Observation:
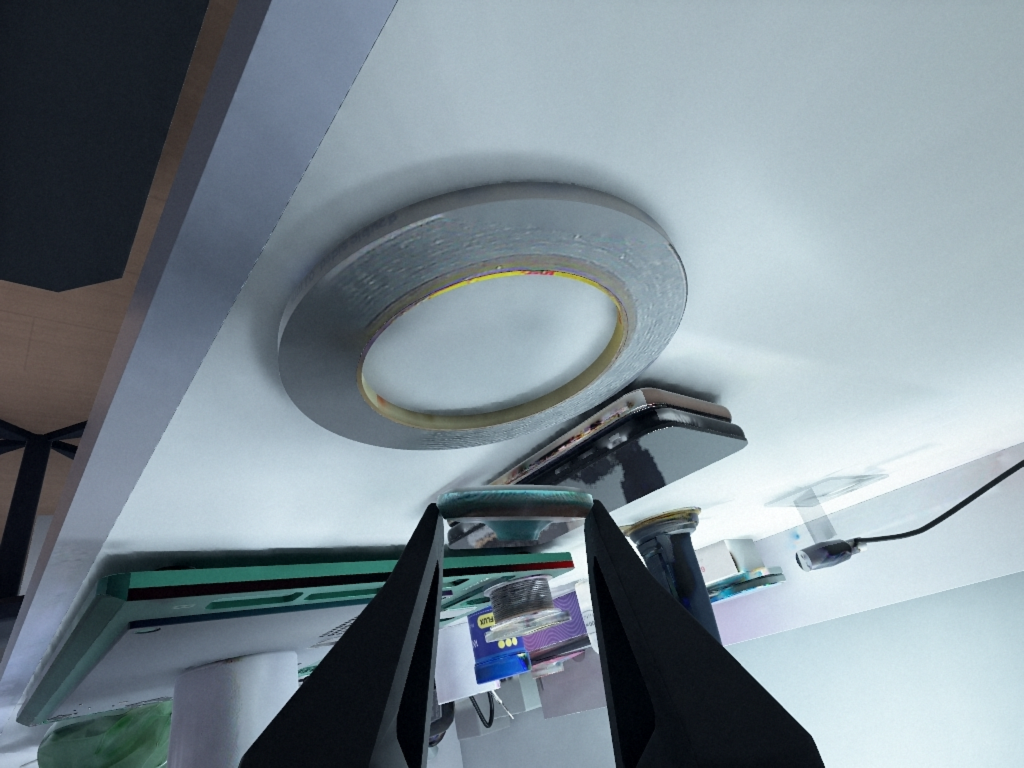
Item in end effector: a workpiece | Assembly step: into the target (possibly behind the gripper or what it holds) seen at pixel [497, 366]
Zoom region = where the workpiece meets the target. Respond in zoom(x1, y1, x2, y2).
zoom(340, 160, 820, 640)
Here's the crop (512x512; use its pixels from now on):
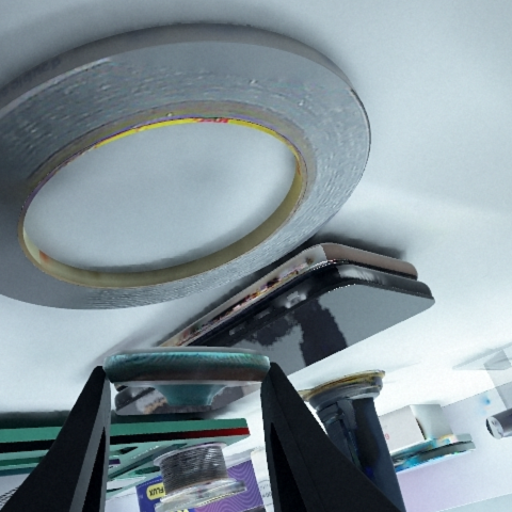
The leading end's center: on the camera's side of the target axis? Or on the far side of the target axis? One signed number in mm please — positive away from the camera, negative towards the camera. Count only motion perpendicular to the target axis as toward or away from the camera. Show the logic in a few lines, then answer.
Leading end at (186, 351), target at (167, 220)
Gap along the axis ≈ 35.2 mm
Pushed straight in, it lands at (158, 239)
Its miss has a component of 16.1 px away from the camera
Scale that way ≈ 1.76 px/mm
Offset = 16.1 / 1.76 = 9.1 mm
Final answer: 9.1
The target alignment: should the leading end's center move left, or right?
right
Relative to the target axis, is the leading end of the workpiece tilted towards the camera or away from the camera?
towards
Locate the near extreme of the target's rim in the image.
(146, 128)
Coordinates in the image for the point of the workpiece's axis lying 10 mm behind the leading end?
(186, 390)
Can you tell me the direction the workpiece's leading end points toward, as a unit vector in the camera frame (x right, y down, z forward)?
[-0.01, -0.96, 0.28]
